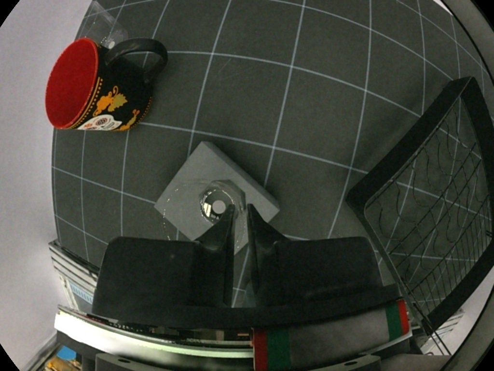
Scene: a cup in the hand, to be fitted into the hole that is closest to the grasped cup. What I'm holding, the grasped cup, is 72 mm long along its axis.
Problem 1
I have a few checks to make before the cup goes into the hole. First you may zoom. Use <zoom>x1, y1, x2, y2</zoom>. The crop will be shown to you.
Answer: <zoom>170, 130, 290, 250</zoom>
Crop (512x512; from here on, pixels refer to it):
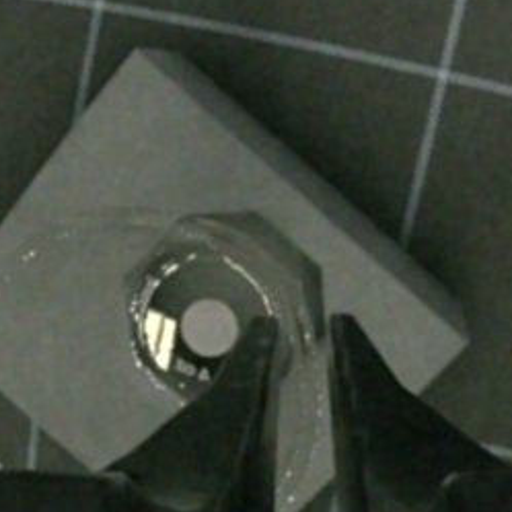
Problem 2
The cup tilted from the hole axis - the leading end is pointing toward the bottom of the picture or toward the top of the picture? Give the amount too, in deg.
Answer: down, 7°
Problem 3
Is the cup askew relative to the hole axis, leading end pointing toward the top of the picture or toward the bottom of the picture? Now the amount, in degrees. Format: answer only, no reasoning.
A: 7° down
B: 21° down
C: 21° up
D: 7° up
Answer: A
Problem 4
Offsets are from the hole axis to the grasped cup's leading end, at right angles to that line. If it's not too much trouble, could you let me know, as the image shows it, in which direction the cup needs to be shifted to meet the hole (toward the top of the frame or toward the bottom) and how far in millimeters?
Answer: Toward the top of the frame, 1.1 mm
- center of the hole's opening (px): (223, 312)
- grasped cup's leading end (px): (215, 323)
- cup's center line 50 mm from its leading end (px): (163, 368)
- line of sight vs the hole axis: 20°
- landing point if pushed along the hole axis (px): (220, 316)
